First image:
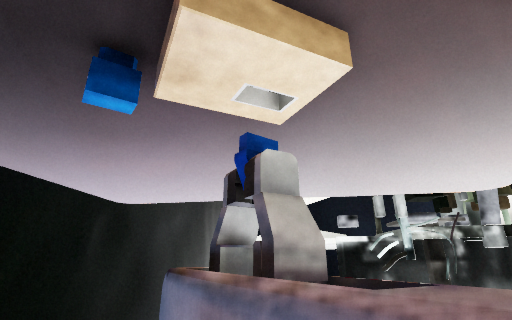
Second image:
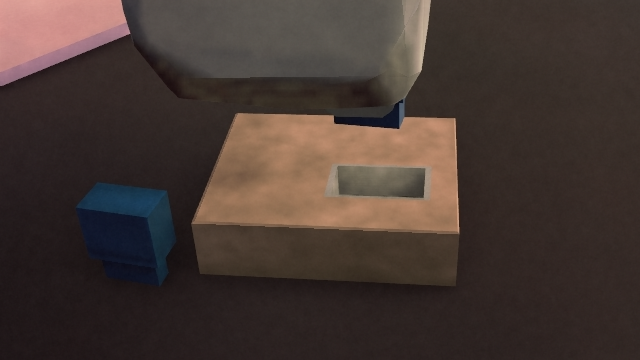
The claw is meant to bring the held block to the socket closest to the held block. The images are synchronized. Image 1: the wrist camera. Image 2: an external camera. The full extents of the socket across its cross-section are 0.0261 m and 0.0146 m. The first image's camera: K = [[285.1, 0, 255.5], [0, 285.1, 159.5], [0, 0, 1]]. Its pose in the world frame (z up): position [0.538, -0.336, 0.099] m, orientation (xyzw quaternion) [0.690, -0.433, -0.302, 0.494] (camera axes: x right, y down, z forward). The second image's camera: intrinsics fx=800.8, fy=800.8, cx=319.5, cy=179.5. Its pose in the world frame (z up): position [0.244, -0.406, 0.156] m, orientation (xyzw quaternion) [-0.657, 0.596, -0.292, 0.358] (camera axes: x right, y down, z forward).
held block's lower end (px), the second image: (369, 120)
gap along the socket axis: 21.1 mm
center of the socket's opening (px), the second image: (378, 181)
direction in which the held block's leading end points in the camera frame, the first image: [0.01, -0.94, 0.34]
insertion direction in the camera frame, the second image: [0.04, 0.82, 0.57]
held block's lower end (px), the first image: (259, 139)
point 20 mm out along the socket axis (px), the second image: (378, 120)
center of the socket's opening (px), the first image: (264, 99)
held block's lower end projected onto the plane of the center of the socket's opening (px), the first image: (258, 99)

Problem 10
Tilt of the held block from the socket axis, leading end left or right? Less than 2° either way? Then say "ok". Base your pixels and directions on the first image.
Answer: ok

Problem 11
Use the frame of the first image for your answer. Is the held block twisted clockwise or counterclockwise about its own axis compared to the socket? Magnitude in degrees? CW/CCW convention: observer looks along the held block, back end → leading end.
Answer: 9° clockwise
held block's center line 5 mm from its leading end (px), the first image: (259, 148)

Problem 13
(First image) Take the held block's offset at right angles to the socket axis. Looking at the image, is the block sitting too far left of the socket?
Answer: Yes
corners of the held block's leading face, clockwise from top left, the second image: (340, 111), (404, 117), (399, 129), (334, 123)
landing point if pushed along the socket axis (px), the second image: (370, 184)

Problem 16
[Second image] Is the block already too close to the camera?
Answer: Yes

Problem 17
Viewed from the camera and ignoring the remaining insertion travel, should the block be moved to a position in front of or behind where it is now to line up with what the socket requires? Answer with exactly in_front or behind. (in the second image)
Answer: behind
